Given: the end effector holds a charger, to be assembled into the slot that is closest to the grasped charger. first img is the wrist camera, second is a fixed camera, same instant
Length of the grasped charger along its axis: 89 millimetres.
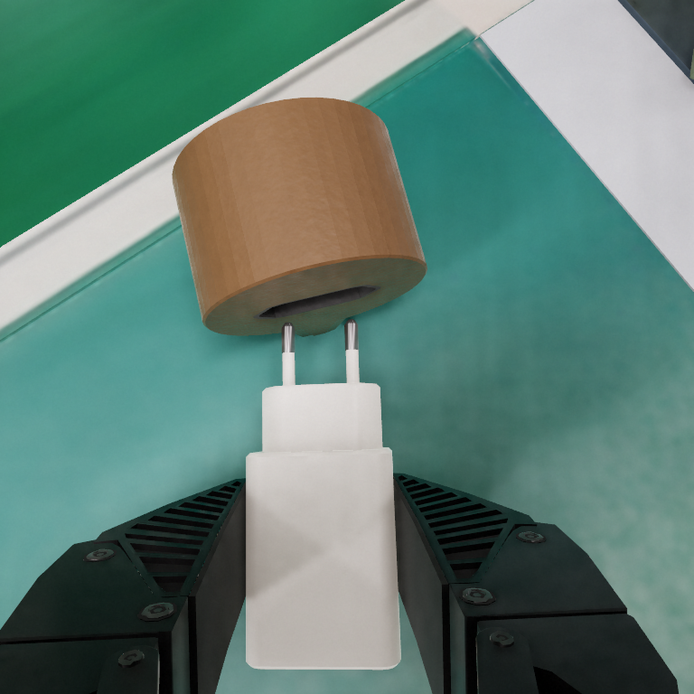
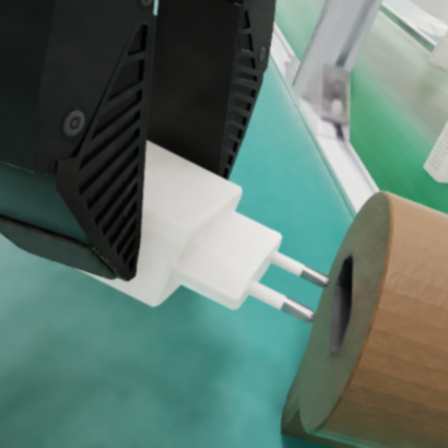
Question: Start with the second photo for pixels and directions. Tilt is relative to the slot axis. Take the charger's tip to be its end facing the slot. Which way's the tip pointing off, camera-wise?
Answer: Toward the camera.

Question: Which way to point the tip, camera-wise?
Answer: Away from the camera.

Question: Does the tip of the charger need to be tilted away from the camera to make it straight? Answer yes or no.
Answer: yes

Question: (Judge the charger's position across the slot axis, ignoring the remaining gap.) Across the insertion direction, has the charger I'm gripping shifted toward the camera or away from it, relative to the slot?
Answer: It has shifted away from the camera.

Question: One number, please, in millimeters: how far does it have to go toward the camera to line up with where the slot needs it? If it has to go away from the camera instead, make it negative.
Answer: +2 mm

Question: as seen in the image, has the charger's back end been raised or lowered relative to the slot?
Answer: it's been raised.

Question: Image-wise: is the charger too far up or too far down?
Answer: Too far down

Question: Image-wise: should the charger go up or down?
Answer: Up
